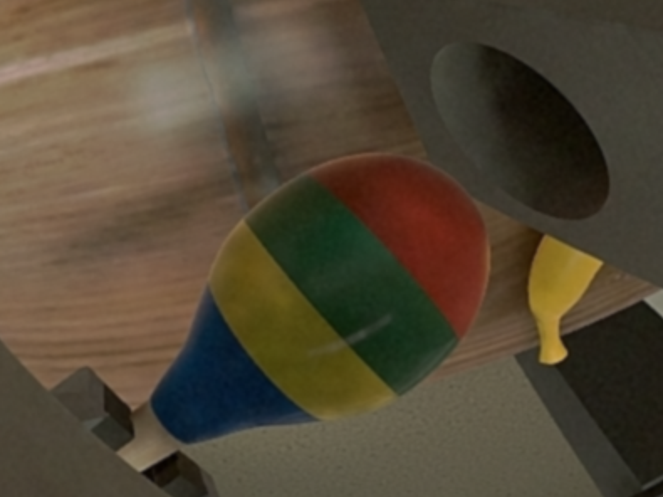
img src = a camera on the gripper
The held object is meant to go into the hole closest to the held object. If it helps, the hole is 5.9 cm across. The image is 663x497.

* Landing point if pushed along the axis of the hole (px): (507, 142)
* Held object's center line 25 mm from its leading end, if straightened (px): (387, 256)
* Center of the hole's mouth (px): (512, 137)

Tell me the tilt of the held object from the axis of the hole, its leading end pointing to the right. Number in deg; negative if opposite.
1
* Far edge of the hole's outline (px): (479, 170)
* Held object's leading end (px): (459, 189)

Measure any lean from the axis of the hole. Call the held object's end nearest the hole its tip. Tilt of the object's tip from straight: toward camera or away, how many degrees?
Toward, 5°

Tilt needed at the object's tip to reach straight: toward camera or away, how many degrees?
Away, 5°
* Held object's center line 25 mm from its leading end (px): (384, 255)
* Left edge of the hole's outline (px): (433, 59)
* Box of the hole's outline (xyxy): [430, 42, 608, 219]
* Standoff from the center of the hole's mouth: 18.9 mm

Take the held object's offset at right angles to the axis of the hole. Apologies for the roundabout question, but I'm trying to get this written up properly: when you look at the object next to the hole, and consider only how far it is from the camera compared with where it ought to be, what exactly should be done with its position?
Move it closer to the camera
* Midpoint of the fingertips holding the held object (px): (125, 434)
